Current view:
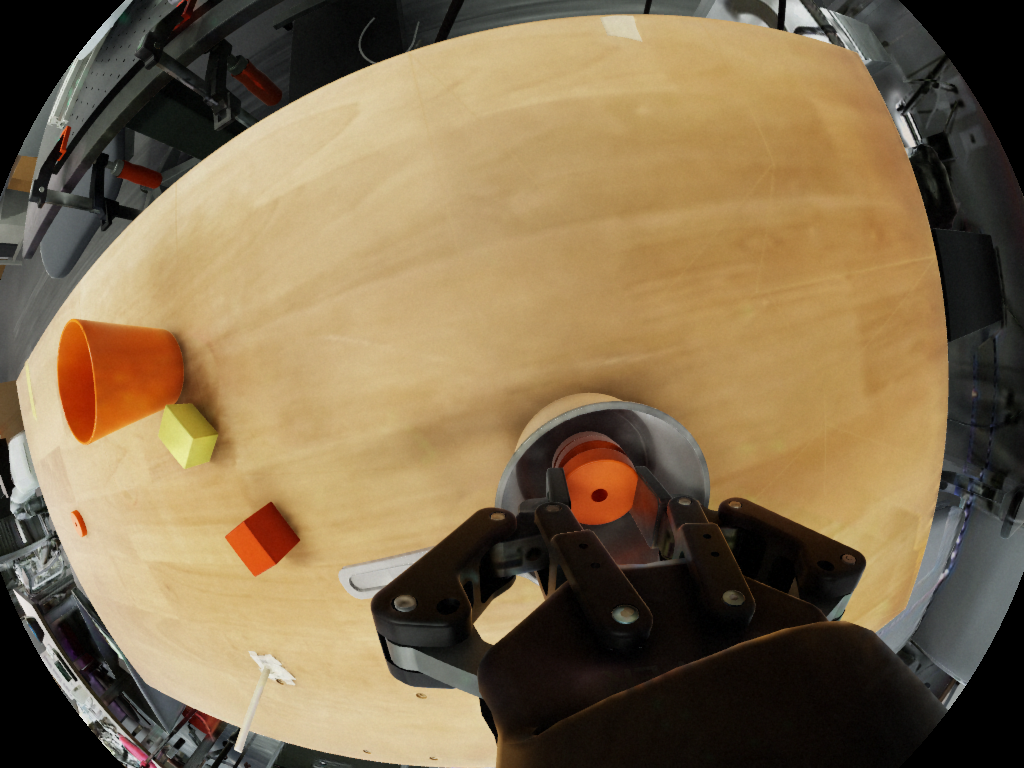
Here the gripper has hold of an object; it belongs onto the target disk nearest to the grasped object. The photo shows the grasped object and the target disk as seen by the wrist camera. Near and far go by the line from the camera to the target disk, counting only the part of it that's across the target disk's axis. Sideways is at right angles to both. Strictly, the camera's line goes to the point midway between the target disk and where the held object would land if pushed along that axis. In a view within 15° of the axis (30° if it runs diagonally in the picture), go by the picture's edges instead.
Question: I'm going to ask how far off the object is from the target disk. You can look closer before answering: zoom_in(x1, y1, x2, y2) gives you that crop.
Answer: zoom_in(550, 390, 710, 550)
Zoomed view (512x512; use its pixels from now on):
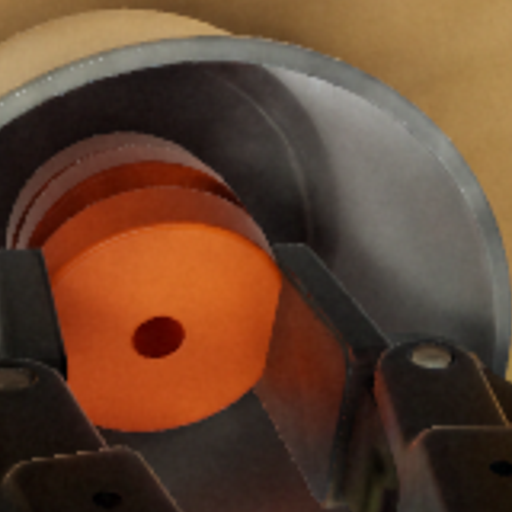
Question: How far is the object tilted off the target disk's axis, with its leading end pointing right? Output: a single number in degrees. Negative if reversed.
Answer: 6
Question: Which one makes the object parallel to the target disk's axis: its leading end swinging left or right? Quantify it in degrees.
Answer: Left, 6°
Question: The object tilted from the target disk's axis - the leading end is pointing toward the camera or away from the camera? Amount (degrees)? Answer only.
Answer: Toward, 12°
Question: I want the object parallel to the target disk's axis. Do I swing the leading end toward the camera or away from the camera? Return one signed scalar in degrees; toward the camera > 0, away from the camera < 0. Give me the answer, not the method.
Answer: -12
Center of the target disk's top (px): (144, 282)
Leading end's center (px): (149, 293)
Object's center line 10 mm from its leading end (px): (161, 336)
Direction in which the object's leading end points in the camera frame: [0.03, -0.36, 0.93]
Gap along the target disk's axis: 5 mm
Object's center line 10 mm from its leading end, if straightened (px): (162, 321)
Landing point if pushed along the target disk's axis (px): (143, 281)
